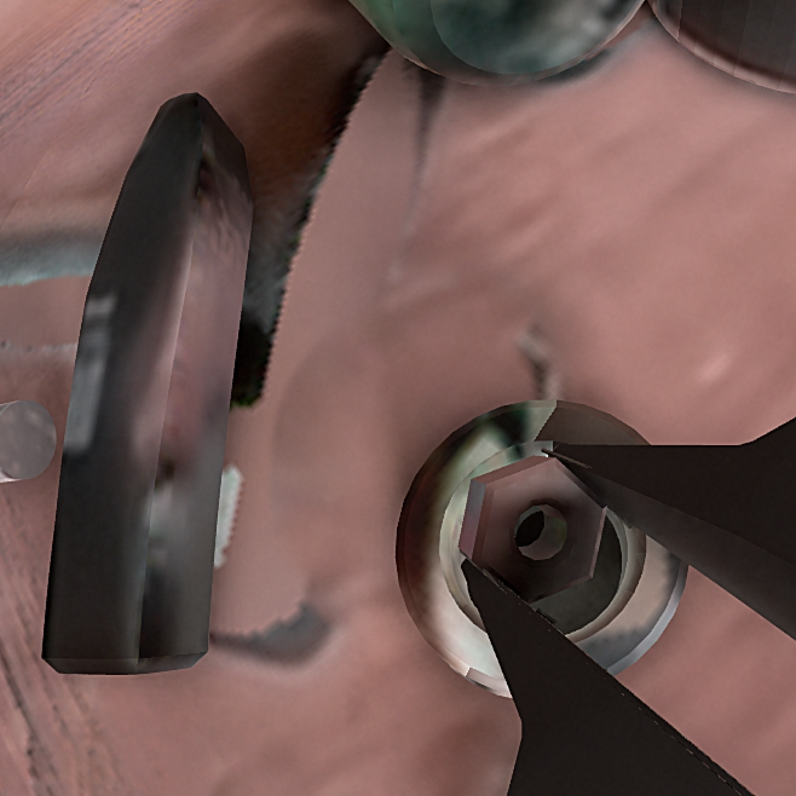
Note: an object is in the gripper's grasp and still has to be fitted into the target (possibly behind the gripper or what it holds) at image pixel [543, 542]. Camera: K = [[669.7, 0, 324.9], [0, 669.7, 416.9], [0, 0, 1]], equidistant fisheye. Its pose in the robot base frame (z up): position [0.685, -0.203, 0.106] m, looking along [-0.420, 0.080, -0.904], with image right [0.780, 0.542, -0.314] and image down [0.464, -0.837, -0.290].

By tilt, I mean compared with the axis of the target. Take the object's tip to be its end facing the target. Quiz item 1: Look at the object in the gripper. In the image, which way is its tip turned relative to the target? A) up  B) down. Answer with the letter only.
A
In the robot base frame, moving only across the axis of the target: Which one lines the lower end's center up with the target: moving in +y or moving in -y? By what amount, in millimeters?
-y, 0.3 mm
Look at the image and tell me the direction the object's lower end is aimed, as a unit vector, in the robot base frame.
[-0.39, 0.07, -0.92]
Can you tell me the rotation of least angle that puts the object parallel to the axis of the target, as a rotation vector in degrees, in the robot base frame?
[-4, -23, 0]
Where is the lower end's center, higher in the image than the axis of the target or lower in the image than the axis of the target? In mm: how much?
Higher, 2.4 mm
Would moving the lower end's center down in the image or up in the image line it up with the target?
Down
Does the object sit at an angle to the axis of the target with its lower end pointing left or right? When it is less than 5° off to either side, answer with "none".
Left
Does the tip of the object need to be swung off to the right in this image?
Yes.
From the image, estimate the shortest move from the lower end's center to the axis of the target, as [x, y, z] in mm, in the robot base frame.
[3.6, -0.3, 0.0]
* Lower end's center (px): (519, 521)
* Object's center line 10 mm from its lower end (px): (543, 533)
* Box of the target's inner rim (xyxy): [442, 443, 644, 646]
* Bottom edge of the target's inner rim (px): (547, 646)
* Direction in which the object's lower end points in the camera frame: [0.03, 0.03, 1.00]
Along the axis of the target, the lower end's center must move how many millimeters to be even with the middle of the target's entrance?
Can't tell exactly from nearly end-on: roughly 1 to 12 mm. A look from the side would help.
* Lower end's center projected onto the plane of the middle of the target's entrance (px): (520, 525)
